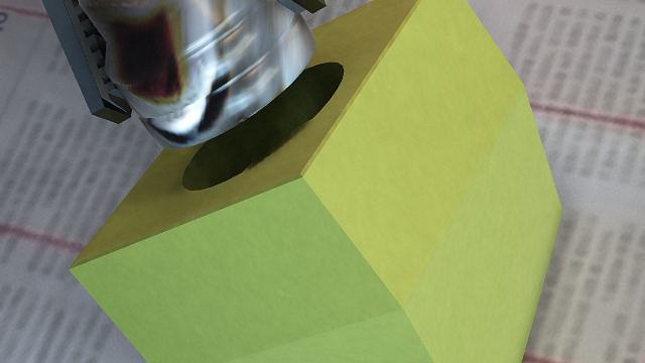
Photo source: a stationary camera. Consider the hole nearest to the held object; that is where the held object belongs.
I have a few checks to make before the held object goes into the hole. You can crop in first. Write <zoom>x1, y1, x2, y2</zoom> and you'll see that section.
<zoom>90, 0, 400, 310</zoom>
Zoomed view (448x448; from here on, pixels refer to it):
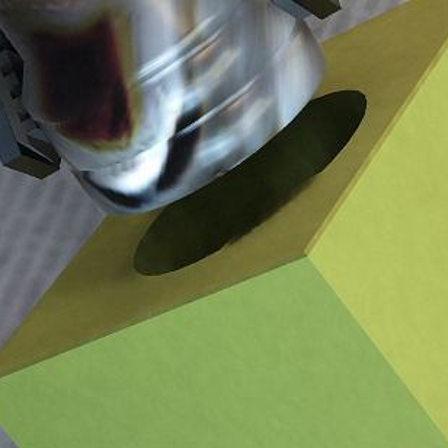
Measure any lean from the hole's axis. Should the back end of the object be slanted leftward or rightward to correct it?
It should be slanted leftward.
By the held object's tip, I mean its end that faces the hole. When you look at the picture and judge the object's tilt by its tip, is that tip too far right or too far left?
The tip is too far left.
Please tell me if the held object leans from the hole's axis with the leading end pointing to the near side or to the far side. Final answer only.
Far side
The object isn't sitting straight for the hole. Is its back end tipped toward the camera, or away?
Toward
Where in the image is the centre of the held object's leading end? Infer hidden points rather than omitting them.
x=213, y=133
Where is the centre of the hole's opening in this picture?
x=248, y=180
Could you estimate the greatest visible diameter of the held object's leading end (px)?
275
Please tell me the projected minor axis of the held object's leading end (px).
79
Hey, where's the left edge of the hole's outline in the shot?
x=133, y=268
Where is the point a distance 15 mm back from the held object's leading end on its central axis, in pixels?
x=160, y=55
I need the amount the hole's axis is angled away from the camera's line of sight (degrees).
74
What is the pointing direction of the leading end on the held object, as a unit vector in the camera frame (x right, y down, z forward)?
[0.52, 0.77, 0.36]
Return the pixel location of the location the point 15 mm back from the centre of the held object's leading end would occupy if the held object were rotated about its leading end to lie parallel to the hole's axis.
x=155, y=57
